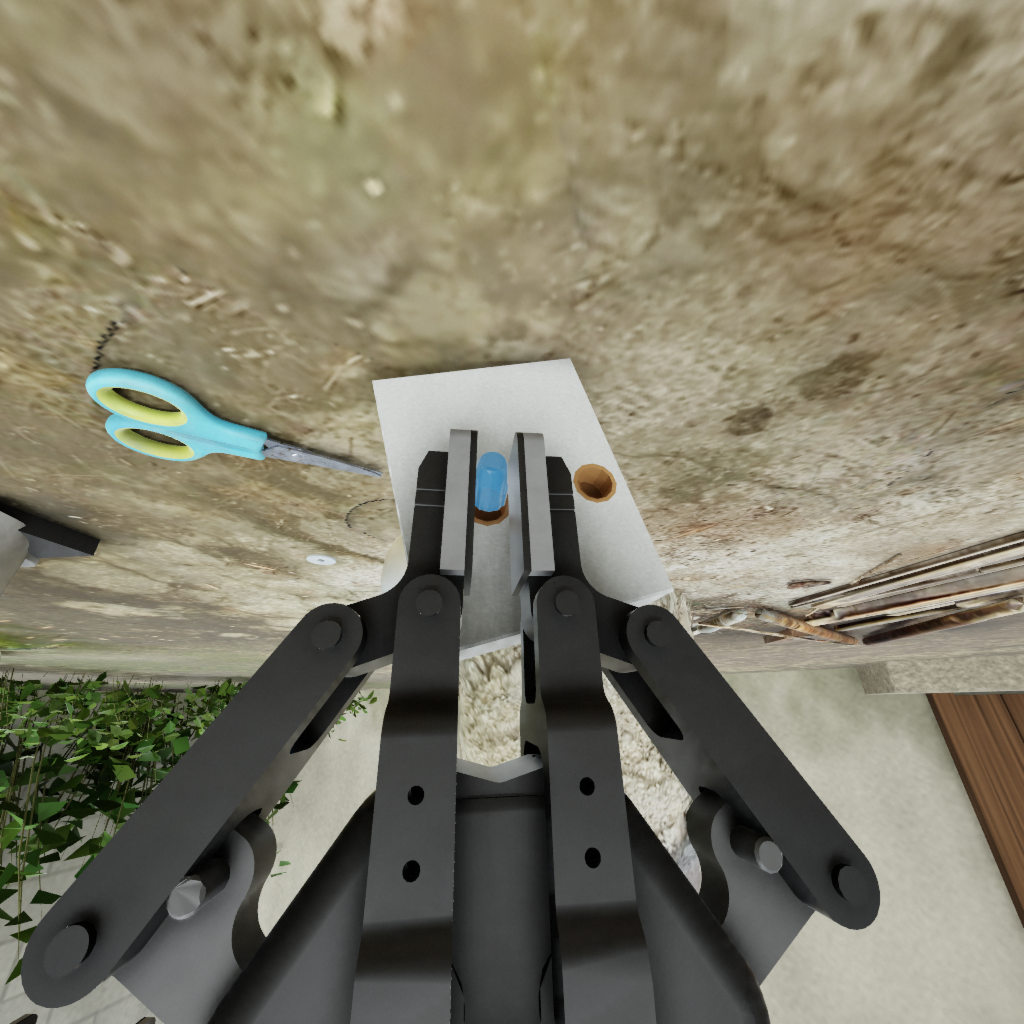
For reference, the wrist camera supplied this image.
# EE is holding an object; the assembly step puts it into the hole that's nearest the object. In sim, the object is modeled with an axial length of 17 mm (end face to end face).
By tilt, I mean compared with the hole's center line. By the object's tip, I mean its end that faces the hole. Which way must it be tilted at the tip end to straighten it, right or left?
left
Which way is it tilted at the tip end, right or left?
right
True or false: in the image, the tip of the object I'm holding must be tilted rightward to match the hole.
False
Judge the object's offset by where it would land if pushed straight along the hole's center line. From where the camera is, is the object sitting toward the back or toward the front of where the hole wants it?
back
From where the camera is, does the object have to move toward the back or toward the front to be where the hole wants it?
front
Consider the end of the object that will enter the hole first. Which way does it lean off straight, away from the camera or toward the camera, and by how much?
Toward the camera, 9°
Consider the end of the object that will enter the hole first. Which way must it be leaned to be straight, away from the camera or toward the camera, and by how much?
Away from the camera, 9°
